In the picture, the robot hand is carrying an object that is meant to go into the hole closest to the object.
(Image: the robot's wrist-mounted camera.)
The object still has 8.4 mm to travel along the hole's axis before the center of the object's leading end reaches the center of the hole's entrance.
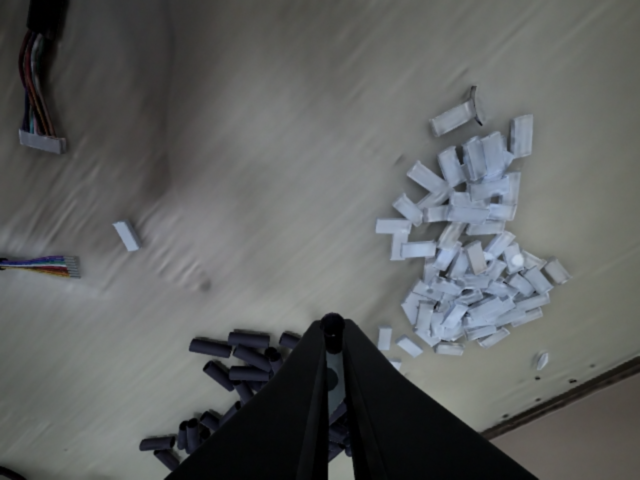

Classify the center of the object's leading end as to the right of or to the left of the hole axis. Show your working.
Leading end at (333, 343), hole at (325, 376)
Gap along the axis ≈ 8.4 mm
Pushed straight in, it lands at (333, 348)
Its miss has a component of 8.8 px to the right
Scale that way ≈ 3.02 px/mm
Offset = 8.8 / 3.02 = 2.9 mm
Answer: Right
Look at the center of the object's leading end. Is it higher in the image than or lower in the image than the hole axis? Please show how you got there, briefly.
Leading end at (333, 343), hole at (325, 376)
Gap along the axis ≈ 8.4 mm
Pushed straight in, it lands at (333, 348)
Its miss has a component of 27.9 px toward the top of the picture
Scale that way ≈ 3.28 px/mm
Offset = 27.9 / 3.28 = 8.5 mm
Answer: Higher
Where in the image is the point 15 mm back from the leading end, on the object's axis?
(333, 330)
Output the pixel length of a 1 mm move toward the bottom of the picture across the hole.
3.4
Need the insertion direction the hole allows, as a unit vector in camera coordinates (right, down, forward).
[0.04, 0.53, 0.84]
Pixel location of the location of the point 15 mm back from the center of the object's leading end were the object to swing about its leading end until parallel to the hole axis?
(333, 331)
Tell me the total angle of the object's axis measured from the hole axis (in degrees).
1
